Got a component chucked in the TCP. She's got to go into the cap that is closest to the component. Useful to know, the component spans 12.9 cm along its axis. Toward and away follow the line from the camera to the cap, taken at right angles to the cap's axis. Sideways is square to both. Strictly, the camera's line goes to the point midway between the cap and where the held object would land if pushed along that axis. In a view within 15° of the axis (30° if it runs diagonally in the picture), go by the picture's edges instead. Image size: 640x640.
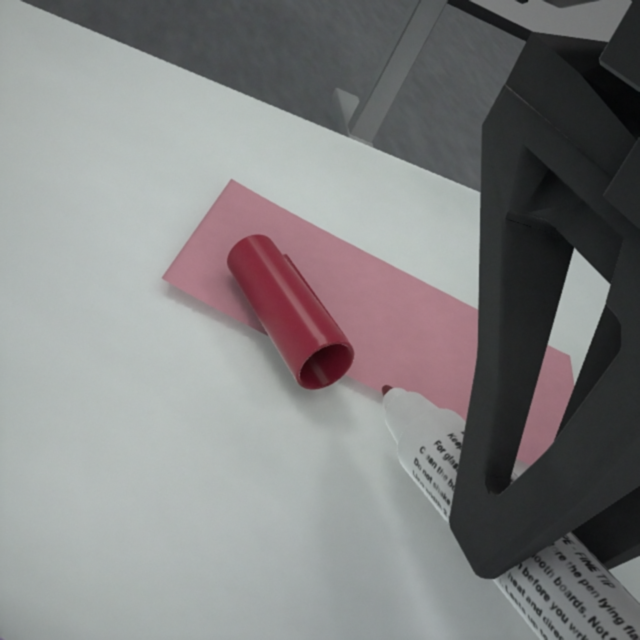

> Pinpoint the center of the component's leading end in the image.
(383, 386)

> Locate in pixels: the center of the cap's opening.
(326, 366)

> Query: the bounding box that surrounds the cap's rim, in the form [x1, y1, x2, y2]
[300, 344, 351, 387]

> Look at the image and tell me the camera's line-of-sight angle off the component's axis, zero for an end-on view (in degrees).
38

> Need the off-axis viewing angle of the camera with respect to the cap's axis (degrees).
54

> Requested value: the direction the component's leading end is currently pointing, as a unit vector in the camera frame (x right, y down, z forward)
[-0.36, -0.41, 0.84]

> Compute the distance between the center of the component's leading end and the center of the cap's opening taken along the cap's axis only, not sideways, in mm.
9.9

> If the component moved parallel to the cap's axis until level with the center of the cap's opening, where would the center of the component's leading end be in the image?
(363, 358)

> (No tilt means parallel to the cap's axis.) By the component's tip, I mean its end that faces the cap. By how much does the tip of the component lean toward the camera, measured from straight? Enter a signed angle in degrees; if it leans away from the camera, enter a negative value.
-19°

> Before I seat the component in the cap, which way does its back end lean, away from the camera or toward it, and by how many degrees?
Toward the camera, by 19 degrees.

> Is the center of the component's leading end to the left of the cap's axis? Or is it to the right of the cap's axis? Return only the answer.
Right

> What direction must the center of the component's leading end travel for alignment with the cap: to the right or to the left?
Left

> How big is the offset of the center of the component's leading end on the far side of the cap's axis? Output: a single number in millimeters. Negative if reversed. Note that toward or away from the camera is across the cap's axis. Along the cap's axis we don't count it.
6.0

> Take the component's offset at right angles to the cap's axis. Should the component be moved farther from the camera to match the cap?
No
